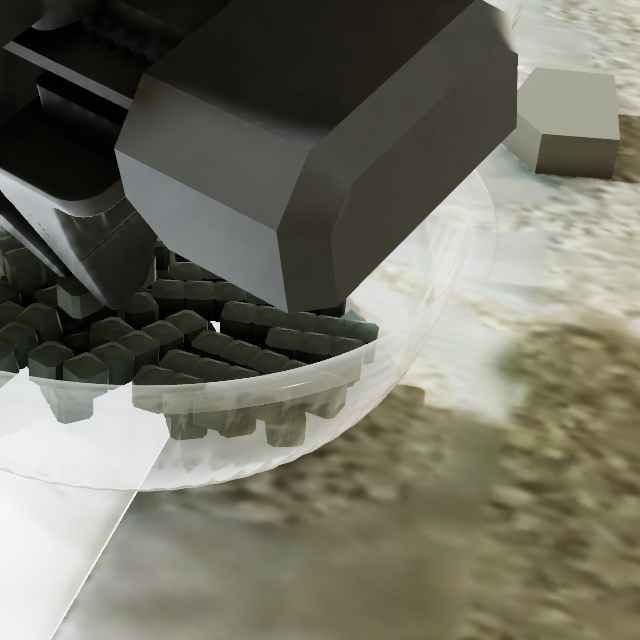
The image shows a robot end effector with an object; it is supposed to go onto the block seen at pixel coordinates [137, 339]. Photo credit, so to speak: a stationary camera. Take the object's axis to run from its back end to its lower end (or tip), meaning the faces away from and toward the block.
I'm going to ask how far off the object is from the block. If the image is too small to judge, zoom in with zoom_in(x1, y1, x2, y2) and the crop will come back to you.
zoom_in(0, 160, 330, 490)
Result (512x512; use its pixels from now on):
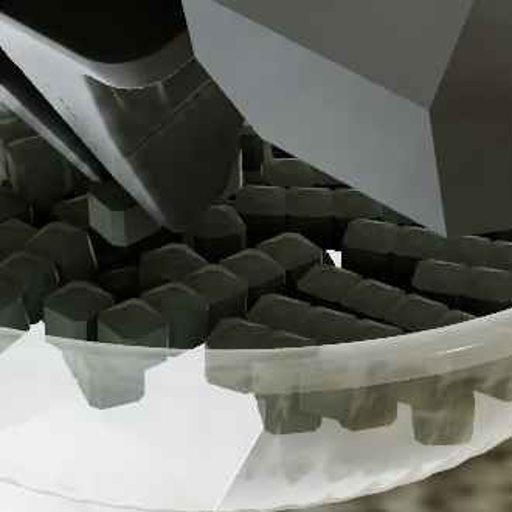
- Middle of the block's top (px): (213, 279)
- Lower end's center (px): (167, 204)
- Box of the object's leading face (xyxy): [85, 160, 247, 250]
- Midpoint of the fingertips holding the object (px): (160, 198)
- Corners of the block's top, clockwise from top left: (91, 310), (292, 224), (329, 249), (127, 338)
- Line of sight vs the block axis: 55.1°
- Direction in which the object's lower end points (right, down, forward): [-0.04, 0.77, 0.64]
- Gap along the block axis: 1.09 cm
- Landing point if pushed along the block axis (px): (166, 265)
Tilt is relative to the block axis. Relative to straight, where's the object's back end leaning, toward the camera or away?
It's leaning toward the camera.
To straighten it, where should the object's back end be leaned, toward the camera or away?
It should be leaned away from the camera.
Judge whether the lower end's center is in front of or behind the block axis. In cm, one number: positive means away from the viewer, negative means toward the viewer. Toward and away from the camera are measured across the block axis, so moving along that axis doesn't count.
0.35
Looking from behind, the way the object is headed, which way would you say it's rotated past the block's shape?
Clockwise.
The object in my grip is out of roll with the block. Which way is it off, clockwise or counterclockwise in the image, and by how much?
Clockwise, by 2.0°.
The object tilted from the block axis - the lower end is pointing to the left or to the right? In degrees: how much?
3.0° right
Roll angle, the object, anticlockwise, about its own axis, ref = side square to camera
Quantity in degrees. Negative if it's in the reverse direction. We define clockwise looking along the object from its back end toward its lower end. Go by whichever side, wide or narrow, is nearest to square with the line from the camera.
33.4
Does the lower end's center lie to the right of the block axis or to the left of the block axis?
Left
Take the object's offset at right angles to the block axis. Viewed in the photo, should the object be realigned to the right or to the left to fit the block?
Right
